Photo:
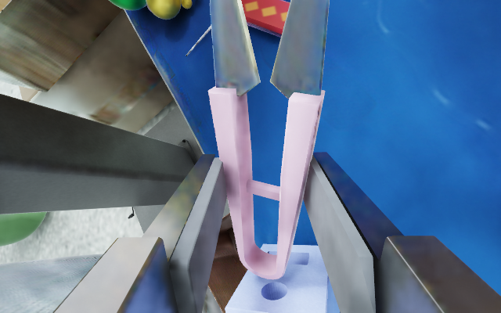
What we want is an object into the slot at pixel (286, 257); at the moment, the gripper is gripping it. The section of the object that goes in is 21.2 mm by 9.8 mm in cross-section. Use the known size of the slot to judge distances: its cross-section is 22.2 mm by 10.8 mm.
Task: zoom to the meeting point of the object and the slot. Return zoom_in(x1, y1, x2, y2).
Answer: zoom_in(140, 23, 430, 313)
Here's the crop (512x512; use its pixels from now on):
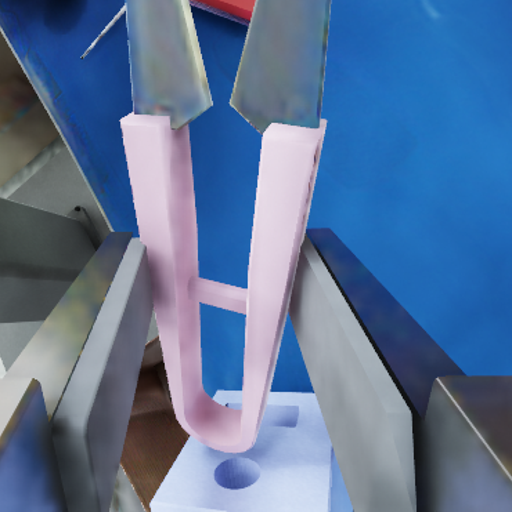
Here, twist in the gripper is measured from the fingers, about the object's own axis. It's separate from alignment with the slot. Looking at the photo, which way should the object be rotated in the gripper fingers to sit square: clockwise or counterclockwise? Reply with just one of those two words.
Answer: counterclockwise
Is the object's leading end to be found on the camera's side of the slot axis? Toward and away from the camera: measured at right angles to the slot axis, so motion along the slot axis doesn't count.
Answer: Yes
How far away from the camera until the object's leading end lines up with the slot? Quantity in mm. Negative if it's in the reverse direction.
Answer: 18
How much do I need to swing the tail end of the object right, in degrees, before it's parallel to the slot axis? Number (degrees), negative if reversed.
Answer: -6
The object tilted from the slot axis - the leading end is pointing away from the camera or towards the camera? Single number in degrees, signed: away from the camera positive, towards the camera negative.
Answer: 28
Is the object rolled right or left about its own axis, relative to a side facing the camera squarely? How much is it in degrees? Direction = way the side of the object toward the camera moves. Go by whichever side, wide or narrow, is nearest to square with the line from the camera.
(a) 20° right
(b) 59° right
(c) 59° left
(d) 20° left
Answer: d
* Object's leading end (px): (220, 431)
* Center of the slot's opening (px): (258, 414)
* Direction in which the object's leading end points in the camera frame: [0.03, 0.83, 0.56]
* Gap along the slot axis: 7 mm
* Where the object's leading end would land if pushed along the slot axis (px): (224, 458)
